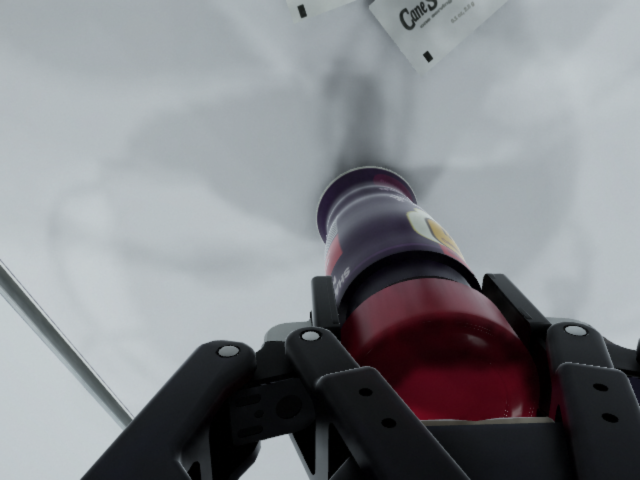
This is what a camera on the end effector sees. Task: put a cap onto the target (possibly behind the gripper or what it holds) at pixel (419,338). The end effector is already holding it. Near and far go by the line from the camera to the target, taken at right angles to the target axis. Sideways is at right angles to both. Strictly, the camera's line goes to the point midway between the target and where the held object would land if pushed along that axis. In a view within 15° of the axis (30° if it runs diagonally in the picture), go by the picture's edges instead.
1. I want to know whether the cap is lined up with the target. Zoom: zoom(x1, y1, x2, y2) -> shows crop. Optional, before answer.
zoom(310, 200, 560, 450)
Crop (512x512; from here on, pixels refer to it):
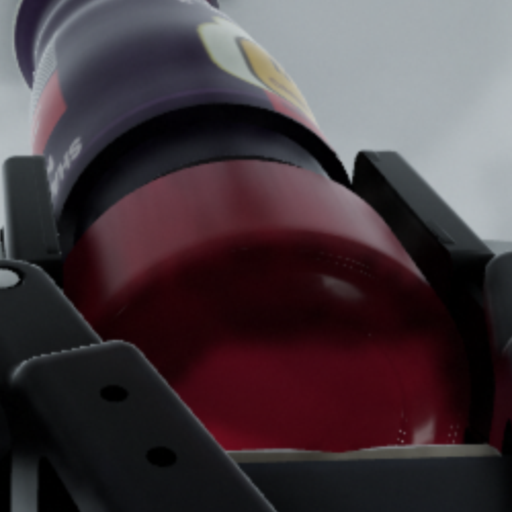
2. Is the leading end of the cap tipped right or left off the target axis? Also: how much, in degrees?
1° right
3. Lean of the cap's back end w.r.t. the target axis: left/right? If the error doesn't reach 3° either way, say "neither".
neither
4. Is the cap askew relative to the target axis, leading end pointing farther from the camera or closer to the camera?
Farther
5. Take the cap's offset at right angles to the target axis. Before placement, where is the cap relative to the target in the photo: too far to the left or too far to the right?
It's too far to the left.
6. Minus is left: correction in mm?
2 mm
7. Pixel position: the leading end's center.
[229, 329]
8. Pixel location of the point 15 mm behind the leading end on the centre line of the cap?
[255, 395]
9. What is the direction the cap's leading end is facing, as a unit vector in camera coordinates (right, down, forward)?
[-0.03, -0.32, 0.95]
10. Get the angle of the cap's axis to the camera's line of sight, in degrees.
34
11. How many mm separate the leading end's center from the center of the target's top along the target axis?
11 mm
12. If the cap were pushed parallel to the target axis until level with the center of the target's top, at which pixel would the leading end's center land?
[211, 285]
